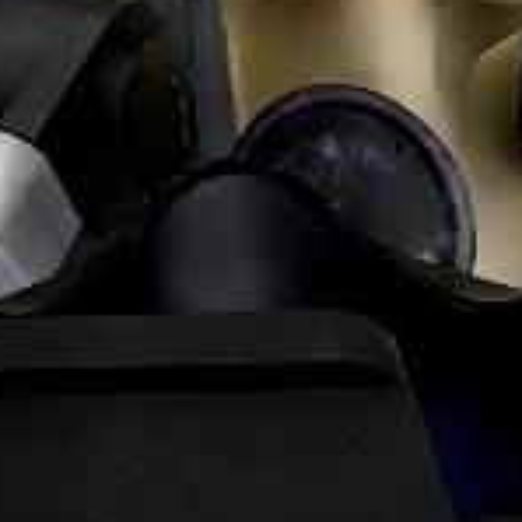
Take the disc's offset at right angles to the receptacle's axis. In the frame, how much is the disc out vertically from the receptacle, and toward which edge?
14.2 mm, toward the bottom edge
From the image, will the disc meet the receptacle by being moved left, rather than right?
No
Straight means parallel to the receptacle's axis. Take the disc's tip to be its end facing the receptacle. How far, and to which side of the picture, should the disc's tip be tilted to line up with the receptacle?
13° to the right
